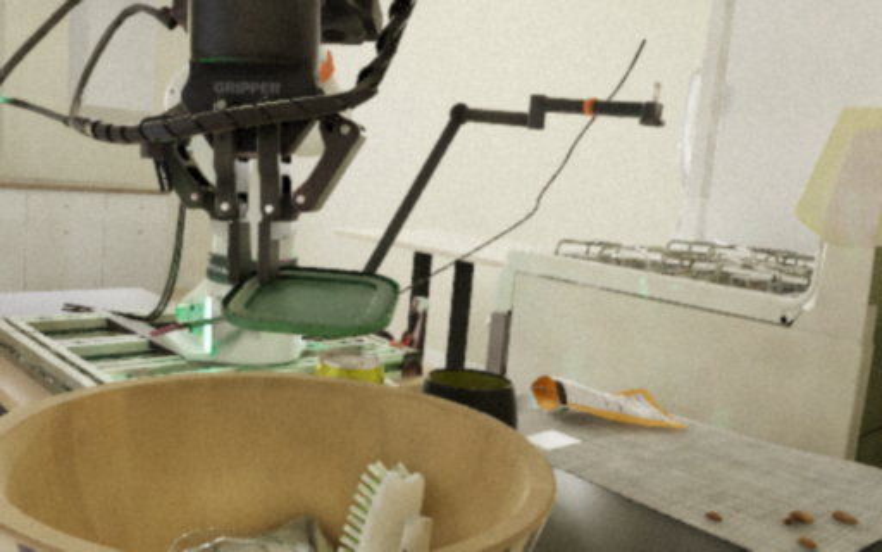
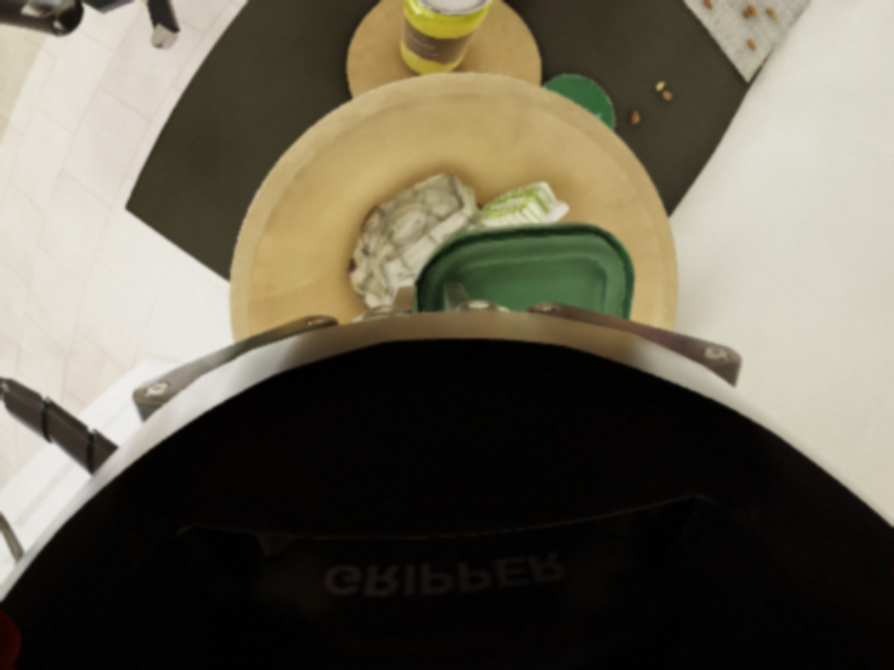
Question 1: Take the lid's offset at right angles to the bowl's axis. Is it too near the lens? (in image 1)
No
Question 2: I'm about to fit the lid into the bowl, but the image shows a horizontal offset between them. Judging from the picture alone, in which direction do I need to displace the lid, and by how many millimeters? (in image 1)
Left, 12 mm.
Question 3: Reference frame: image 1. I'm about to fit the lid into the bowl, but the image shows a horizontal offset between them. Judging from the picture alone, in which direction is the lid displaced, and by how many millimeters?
Right, 12 mm.
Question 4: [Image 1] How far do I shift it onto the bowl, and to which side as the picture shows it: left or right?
12 mm to the left
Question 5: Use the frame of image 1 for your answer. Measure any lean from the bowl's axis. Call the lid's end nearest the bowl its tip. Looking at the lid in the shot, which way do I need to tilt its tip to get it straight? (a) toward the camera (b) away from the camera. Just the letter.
a
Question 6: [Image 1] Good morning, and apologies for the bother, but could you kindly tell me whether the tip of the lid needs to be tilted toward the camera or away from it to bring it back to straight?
Toward
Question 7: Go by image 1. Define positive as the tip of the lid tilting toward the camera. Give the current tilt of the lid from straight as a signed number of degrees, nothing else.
-10
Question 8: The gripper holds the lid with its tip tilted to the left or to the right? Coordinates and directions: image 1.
The tip is tilted to the right.
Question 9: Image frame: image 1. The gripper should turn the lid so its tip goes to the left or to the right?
So the tip goes to the left.
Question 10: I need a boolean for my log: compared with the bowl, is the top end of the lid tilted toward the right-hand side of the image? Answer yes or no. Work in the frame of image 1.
no
